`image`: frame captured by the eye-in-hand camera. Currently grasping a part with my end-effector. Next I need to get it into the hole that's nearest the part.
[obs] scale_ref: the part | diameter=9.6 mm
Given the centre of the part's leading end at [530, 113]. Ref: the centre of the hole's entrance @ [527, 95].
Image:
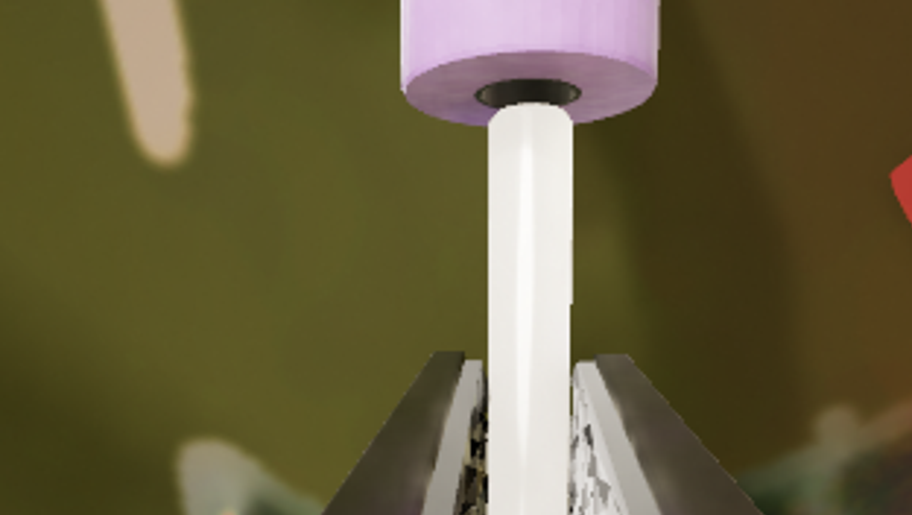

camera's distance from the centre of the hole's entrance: 8.9 cm
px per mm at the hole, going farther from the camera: 2.7
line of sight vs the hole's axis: 73°
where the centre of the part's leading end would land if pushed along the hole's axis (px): [530, 100]
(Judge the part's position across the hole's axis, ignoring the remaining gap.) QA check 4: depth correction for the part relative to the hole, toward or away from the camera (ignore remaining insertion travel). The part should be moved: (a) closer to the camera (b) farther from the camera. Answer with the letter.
a
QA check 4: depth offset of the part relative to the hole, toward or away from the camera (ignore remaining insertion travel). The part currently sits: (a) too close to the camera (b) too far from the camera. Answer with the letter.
b
